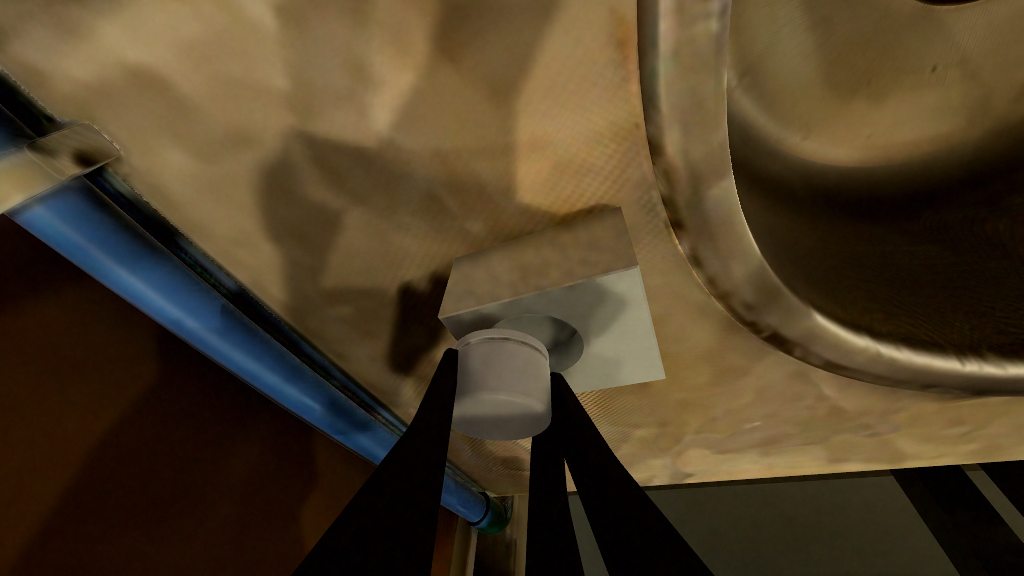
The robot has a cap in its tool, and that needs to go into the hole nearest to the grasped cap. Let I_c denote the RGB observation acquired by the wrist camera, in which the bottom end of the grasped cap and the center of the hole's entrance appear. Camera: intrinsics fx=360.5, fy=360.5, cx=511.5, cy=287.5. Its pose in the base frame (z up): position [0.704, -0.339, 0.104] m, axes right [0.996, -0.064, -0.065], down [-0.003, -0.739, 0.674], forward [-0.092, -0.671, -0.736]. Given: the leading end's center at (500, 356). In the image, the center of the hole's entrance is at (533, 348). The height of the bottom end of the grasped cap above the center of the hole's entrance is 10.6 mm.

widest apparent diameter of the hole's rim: 99 px
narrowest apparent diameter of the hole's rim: 62 px
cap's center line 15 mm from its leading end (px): (497, 400)
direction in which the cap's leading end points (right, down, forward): [0.04, -0.73, 0.68]
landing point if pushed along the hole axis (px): (503, 331)
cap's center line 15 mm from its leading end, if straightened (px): (496, 398)
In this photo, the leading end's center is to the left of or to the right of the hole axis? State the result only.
left
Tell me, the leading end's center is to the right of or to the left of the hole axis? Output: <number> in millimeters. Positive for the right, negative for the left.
-10.9
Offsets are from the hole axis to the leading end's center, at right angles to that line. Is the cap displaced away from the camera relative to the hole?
No
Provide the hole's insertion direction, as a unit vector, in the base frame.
[0.00, 0.00, -1.00]
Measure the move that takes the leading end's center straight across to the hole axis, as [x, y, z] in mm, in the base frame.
[10.1, -9.0, 0.0]
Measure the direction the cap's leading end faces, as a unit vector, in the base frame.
[-0.02, 0.08, -1.00]
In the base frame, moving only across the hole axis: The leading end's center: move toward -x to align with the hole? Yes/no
no
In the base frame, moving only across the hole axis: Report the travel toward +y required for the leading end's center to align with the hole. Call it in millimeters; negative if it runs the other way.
-9.0
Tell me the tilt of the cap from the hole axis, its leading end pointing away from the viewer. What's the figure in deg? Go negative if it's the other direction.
-5
